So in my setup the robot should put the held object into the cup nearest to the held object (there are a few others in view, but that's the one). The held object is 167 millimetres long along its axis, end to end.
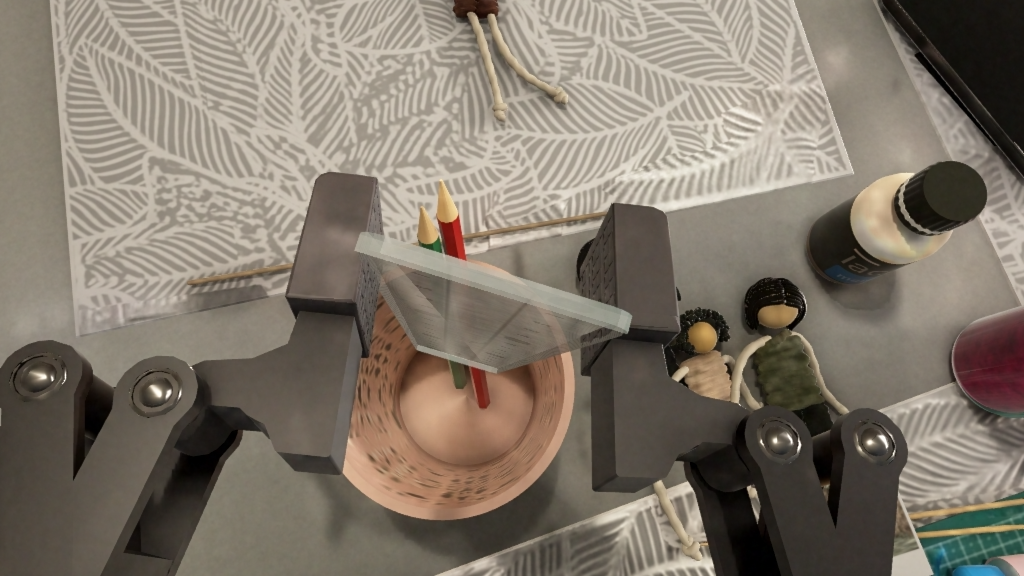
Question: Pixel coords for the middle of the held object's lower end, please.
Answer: (457, 359)
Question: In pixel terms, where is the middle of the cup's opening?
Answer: (444, 383)
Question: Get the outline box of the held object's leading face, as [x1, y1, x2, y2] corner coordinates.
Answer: [417, 345, 496, 373]
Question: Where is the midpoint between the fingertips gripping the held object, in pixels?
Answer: (489, 244)
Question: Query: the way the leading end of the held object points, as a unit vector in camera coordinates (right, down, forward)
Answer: [-0.11, 0.16, 0.98]
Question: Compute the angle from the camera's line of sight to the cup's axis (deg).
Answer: 6.7
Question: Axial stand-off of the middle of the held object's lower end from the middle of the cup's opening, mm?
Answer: Unclear when looking along the axis: about 0 to 7 mm. A look from the side would settle it.
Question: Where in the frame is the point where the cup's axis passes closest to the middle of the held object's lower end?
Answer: (444, 382)
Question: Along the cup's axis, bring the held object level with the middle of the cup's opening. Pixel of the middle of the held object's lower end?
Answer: (457, 360)
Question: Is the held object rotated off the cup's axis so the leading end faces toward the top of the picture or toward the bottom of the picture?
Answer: up
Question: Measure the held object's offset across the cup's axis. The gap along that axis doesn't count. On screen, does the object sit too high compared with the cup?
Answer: Yes
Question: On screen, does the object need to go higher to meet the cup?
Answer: No
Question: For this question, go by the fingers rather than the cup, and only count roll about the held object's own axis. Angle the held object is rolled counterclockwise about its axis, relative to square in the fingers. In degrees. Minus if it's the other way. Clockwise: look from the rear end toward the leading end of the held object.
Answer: -11.7
